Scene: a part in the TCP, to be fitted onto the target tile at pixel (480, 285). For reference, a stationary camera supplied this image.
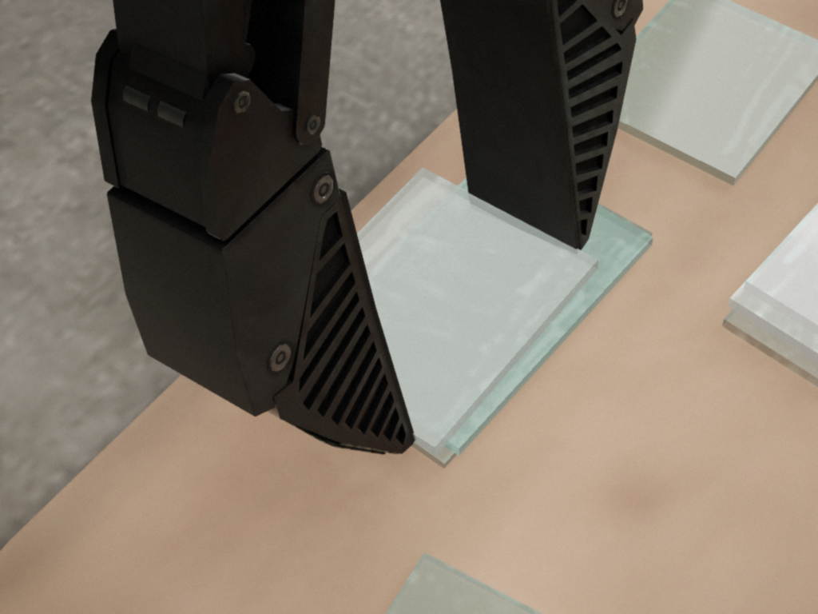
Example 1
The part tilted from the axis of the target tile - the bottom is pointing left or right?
right
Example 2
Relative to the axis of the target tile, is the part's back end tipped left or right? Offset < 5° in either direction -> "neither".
neither
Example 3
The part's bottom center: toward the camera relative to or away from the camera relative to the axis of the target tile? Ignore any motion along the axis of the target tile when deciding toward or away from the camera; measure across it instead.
toward
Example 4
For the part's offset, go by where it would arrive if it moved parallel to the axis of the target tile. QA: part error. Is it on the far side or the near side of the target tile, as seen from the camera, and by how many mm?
Near side, 24 mm
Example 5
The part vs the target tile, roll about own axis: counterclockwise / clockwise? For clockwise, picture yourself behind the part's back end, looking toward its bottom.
counterclockwise
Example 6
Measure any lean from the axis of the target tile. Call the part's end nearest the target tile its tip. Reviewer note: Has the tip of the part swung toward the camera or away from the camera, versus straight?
The tip has swung 2° toward the camera.
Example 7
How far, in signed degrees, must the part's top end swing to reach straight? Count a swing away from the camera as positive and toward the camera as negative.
-2°
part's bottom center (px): (429, 306)
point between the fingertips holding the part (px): (447, 327)
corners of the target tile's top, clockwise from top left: (297, 337), (497, 144), (655, 236), (459, 450)
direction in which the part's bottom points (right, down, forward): [0.06, 0.62, 0.79]
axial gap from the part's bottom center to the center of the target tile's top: 25 mm
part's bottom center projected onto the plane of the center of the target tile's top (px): (429, 374)
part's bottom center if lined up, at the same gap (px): (482, 215)
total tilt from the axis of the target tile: 4°
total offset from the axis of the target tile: 26 mm
